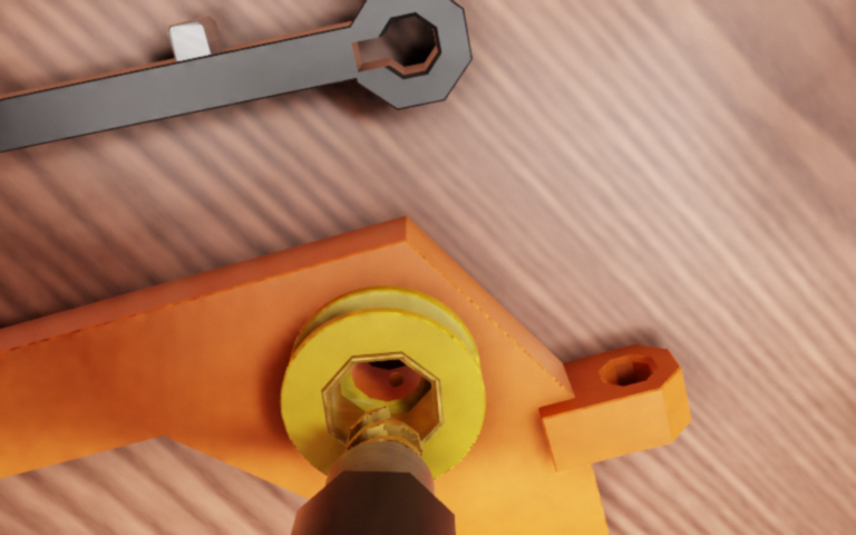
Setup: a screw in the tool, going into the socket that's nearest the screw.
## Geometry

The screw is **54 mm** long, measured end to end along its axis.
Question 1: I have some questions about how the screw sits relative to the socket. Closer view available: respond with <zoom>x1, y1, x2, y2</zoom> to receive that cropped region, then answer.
<zoom>190, 215, 510, 535</zoom>
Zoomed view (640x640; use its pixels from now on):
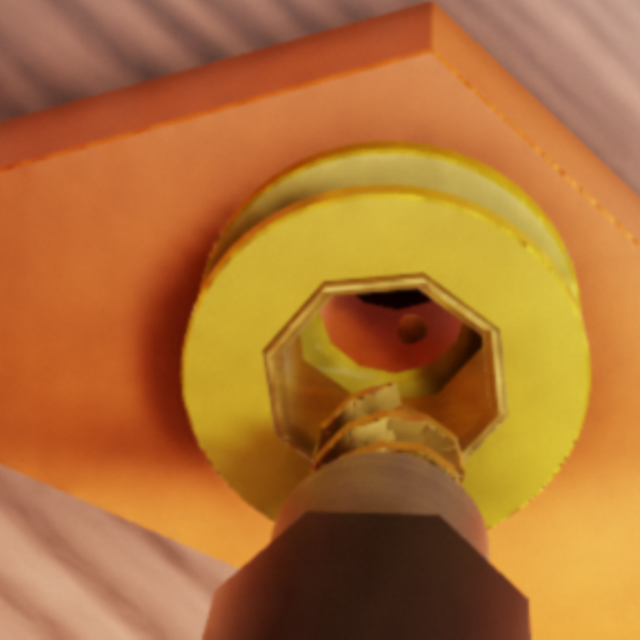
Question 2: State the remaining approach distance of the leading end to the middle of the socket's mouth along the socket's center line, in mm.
2 mm
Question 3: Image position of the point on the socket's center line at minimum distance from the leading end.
(385, 398)
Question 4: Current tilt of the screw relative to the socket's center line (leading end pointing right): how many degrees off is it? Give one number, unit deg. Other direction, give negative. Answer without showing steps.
1
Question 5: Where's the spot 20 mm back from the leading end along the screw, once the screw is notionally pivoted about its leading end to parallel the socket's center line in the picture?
(381, 601)
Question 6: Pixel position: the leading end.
(389, 445)
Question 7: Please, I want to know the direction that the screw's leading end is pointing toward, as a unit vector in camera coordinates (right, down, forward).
[-0.01, -0.28, 0.96]
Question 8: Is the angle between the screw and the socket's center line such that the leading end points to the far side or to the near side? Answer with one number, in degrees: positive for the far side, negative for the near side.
4
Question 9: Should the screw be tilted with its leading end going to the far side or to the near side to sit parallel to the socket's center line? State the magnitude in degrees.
near side, 4°
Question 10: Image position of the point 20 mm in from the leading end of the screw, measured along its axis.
(377, 582)
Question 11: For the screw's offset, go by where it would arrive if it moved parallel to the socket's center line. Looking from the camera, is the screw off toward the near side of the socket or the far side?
Far side
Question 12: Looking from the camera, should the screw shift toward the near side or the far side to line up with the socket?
Near side
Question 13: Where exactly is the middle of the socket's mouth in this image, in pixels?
(386, 385)
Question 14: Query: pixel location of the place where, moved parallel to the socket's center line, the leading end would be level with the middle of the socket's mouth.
(390, 432)
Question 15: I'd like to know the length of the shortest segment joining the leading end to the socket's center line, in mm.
4 mm
